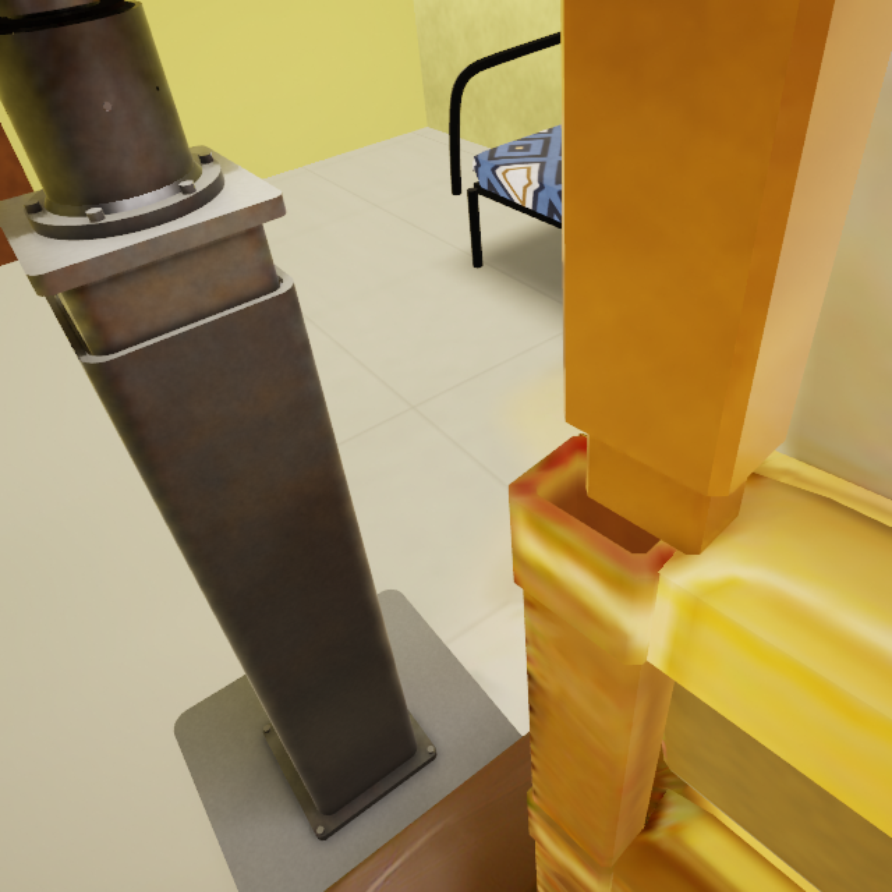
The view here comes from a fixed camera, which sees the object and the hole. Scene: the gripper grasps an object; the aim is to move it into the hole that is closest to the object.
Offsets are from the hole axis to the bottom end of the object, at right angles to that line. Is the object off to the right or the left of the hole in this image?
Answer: The right
